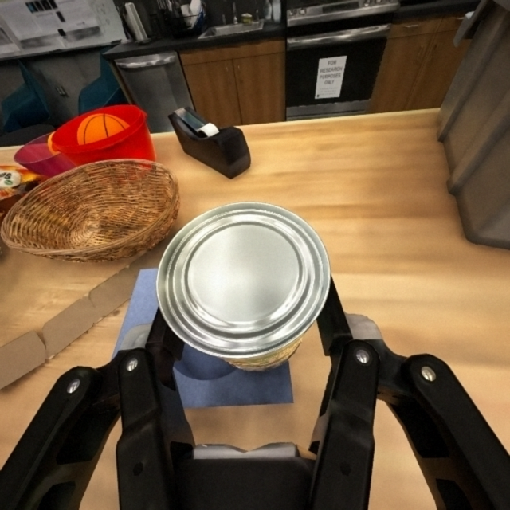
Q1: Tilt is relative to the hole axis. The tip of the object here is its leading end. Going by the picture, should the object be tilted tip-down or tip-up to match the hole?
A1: tip-down
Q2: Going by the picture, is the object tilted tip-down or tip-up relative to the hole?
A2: tip-up
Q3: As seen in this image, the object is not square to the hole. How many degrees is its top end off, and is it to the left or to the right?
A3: 2 degrees, to the right
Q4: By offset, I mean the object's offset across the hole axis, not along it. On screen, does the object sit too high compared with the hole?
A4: Yes
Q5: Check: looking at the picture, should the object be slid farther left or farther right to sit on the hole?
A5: Farther left
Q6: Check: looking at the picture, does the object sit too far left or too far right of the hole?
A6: Too far right
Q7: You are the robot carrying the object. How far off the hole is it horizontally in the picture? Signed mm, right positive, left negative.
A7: +33.2 mm
